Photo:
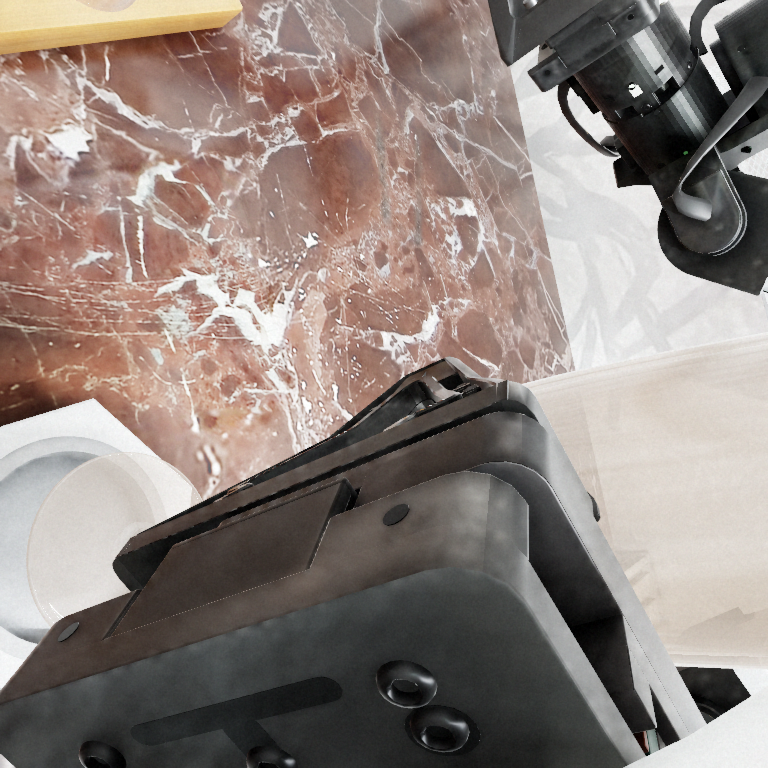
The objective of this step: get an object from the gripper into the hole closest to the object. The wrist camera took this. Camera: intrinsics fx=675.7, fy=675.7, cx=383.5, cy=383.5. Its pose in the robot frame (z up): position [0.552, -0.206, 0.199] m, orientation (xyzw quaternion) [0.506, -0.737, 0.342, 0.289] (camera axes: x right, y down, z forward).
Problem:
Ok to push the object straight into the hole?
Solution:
Not yet. Move the object 4.2 mm up in the image and 5.8 mm closer to the camera. Then guide it straight in.
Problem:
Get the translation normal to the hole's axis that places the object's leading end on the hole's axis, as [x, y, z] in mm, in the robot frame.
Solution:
[5.8, 4.1, 0.0]
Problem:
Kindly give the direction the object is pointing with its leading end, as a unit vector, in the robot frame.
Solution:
[0.01, -0.03, -1.00]
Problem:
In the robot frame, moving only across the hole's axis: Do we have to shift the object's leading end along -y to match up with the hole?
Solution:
No
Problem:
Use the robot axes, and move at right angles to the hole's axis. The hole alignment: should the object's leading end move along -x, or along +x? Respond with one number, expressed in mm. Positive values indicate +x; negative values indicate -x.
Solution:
5.8
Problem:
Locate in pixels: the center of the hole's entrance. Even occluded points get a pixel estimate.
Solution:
(73, 544)
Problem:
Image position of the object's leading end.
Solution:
(127, 549)
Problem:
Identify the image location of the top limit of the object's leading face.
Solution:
(122, 452)
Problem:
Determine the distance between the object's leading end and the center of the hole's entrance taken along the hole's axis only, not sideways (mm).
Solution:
26.6
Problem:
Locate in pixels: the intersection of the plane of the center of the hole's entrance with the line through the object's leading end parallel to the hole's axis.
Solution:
(88, 554)
